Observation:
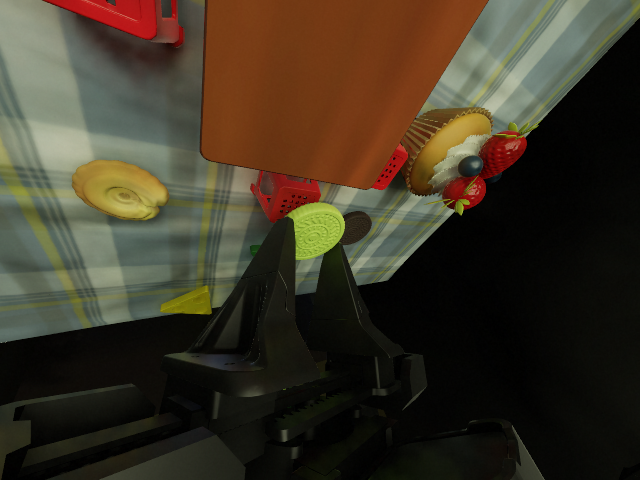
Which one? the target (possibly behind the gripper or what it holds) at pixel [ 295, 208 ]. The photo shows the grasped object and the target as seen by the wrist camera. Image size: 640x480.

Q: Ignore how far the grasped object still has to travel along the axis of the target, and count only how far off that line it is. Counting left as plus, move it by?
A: 2.5 mm
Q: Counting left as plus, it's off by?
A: -2.5 mm
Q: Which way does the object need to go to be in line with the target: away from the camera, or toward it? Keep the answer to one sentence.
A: It needs to go toward the camera.
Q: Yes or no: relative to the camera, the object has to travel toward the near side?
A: Yes
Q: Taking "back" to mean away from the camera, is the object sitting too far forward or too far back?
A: too far back
